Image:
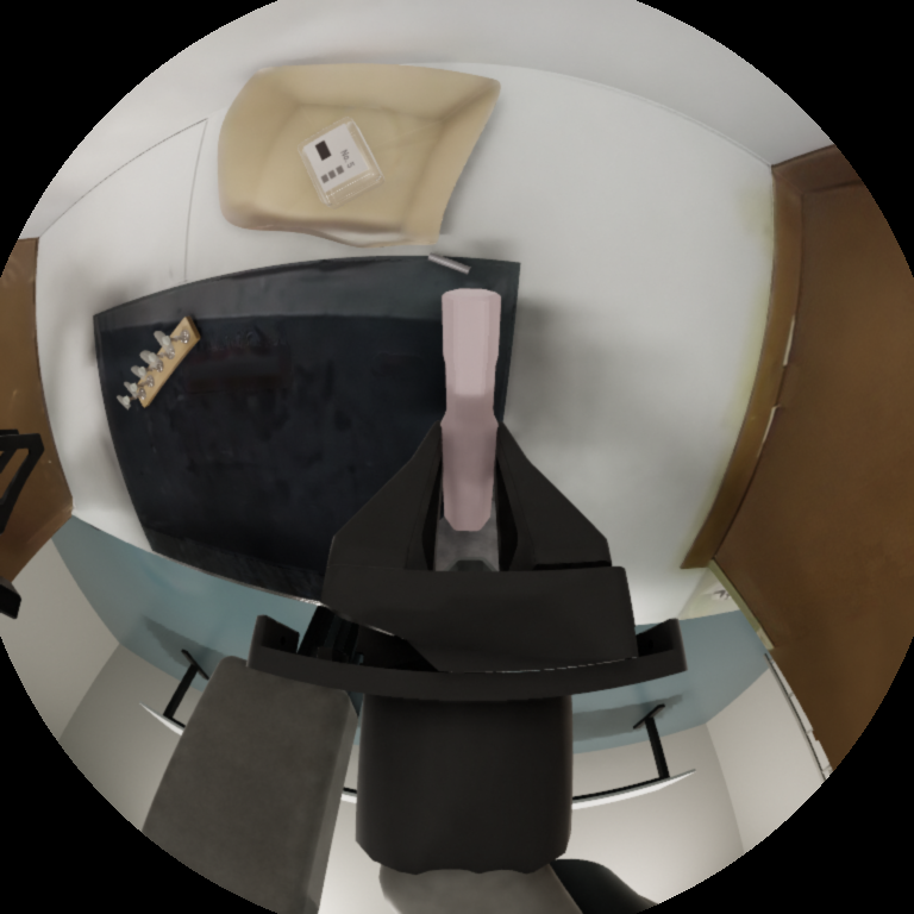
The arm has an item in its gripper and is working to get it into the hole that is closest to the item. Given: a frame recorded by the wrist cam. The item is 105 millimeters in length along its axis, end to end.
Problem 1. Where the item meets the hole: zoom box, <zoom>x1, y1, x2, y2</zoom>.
<zoom>380, 350, 670, 640</zoom>
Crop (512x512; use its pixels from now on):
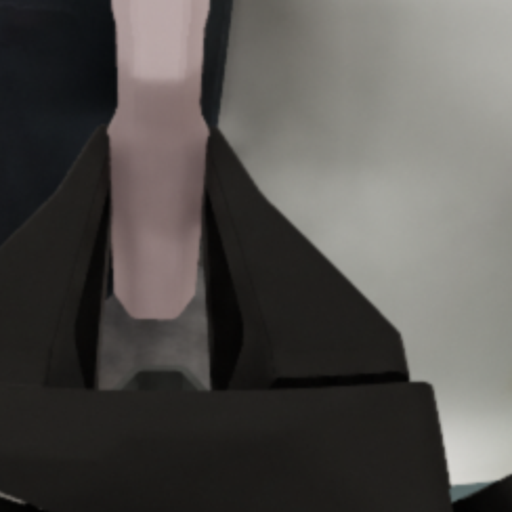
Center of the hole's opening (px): x=159, y=394
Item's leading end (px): x=154, y=294
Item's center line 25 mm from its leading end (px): x=156, y=227
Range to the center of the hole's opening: 19.2 cm
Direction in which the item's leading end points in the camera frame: [0.00, 0.79, 0.61]
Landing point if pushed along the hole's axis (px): x=158, y=394
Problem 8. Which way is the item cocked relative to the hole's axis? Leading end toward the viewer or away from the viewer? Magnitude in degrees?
13° away
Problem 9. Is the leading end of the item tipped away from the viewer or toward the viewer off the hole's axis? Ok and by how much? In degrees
13° away
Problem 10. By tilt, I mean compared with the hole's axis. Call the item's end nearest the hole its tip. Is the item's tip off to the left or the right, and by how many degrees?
The left, 2°
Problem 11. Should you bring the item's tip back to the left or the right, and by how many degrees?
The right, 2°
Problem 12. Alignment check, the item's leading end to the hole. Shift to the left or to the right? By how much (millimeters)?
0.3 mm right
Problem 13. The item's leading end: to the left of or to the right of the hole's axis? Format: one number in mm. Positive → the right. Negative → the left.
-0.3
